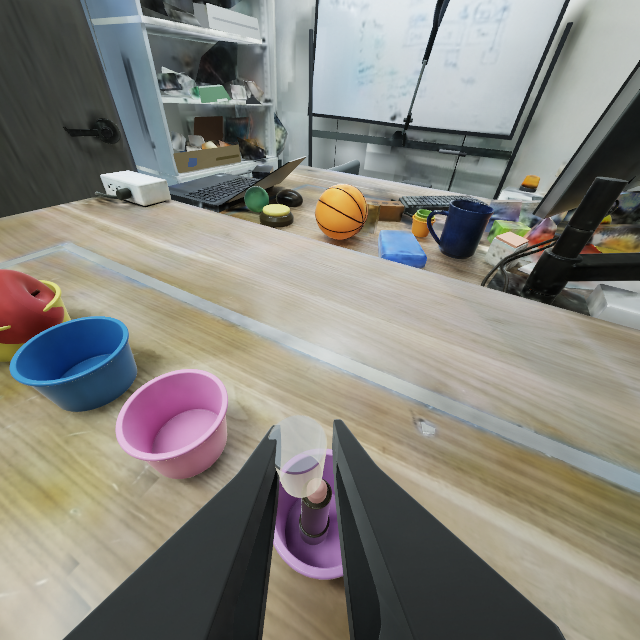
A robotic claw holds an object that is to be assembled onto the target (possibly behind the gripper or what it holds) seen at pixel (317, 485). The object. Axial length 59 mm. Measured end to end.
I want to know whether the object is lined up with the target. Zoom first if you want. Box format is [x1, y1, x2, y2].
[260, 410, 360, 510]
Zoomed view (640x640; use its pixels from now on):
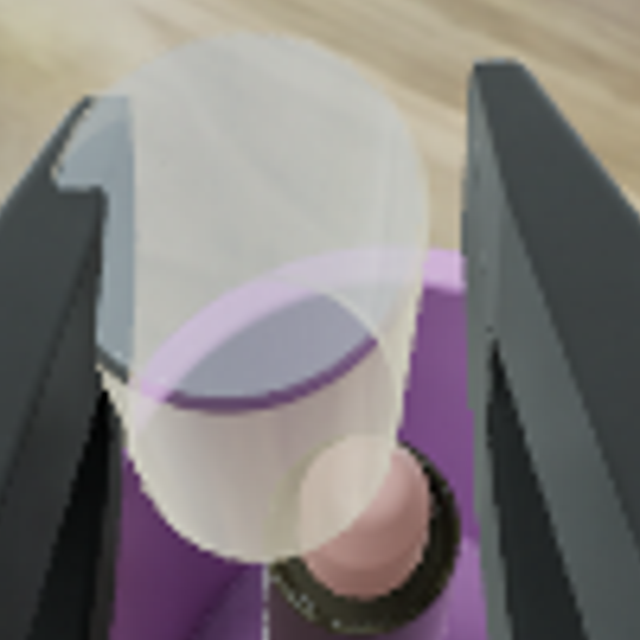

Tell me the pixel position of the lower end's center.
[266, 415]

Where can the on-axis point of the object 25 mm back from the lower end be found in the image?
[262, 345]

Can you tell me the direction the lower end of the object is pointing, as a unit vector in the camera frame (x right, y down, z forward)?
[-0.04, 0.61, 0.79]

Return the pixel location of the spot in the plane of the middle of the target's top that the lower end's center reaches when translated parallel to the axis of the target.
[265, 451]

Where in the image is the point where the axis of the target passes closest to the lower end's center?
[370, 444]

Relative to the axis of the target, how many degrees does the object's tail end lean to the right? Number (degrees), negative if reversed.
0

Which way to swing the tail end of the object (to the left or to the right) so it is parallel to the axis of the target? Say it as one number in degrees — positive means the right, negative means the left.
0

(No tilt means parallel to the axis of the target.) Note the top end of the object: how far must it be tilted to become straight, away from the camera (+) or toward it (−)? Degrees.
13°

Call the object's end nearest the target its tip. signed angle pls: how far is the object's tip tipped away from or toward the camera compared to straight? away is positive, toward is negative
+13°

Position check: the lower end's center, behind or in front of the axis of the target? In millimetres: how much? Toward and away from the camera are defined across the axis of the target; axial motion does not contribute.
1.5 mm behind

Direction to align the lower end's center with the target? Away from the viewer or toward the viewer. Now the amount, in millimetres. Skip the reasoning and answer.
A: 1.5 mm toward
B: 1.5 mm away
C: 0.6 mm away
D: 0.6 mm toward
A

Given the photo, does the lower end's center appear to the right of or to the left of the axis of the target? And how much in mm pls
8.1 mm left

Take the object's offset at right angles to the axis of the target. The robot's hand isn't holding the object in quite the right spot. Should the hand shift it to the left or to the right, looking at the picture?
It should shift it to the right.
